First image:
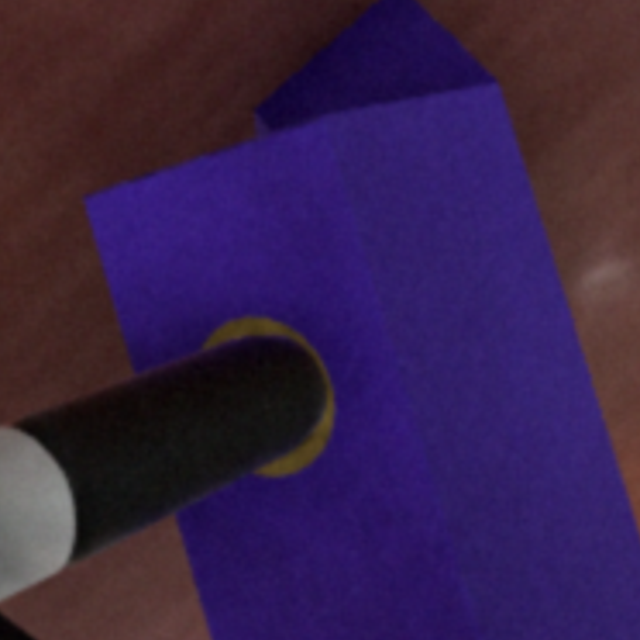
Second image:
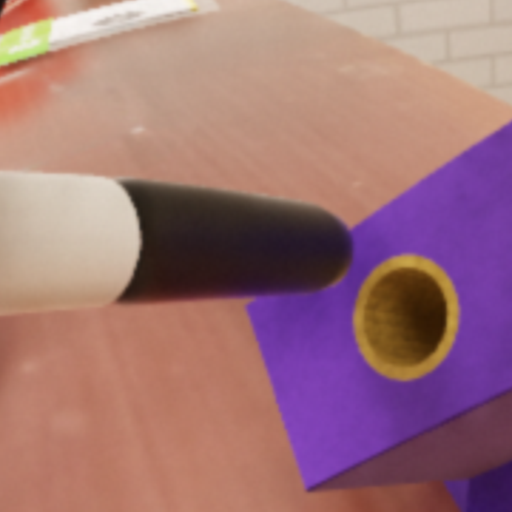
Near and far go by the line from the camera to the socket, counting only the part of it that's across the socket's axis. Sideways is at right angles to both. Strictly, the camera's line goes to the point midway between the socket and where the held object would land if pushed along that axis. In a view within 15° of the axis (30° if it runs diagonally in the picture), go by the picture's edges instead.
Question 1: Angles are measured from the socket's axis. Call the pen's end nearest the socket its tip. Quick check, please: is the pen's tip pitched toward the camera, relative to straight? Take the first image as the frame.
Yes
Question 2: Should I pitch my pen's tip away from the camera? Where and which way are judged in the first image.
Yes.
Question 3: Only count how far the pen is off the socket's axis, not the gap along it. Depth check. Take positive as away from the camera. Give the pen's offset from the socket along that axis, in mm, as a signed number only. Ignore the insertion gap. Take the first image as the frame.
-7.6
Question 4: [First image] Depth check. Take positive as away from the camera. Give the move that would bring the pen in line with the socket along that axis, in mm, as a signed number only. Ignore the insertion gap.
+7.6
